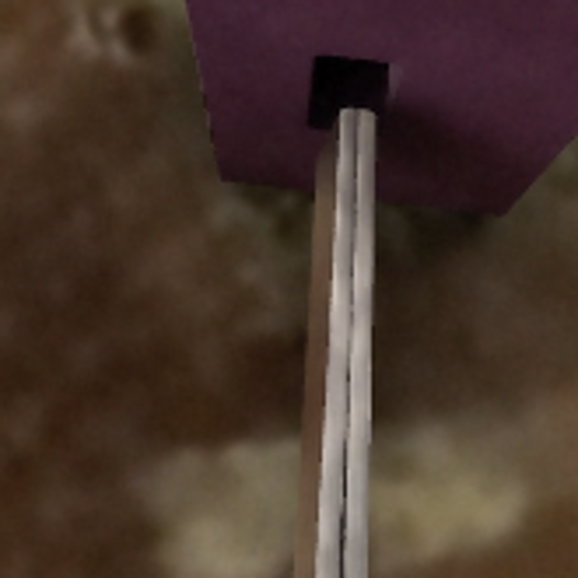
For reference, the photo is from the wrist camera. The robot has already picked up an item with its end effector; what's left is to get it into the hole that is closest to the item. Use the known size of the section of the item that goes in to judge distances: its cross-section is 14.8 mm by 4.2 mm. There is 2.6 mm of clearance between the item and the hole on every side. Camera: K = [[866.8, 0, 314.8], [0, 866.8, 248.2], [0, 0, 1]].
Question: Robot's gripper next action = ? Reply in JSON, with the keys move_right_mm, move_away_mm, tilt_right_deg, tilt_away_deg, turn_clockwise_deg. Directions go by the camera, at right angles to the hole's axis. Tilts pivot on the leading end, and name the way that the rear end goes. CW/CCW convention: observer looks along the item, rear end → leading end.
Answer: {"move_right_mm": 0.2, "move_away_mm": -2.5, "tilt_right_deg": -4, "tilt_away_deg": 1, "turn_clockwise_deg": -8}
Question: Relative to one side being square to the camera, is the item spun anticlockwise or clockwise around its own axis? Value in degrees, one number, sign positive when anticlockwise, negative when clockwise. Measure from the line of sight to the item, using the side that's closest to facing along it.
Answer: -11
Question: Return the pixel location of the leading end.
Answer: [345, 133]
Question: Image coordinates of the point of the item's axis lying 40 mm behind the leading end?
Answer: [330, 496]
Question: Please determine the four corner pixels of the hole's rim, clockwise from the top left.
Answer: [312, 53], [404, 64], [381, 138], [306, 128]
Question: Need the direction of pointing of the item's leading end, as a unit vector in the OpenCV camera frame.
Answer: [0.05, -0.96, 0.27]
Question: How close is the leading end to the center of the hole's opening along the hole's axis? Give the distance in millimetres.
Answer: 3.0 mm
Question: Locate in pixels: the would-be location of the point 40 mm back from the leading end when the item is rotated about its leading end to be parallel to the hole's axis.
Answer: [302, 494]
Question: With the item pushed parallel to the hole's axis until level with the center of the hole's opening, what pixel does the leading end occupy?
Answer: [348, 108]
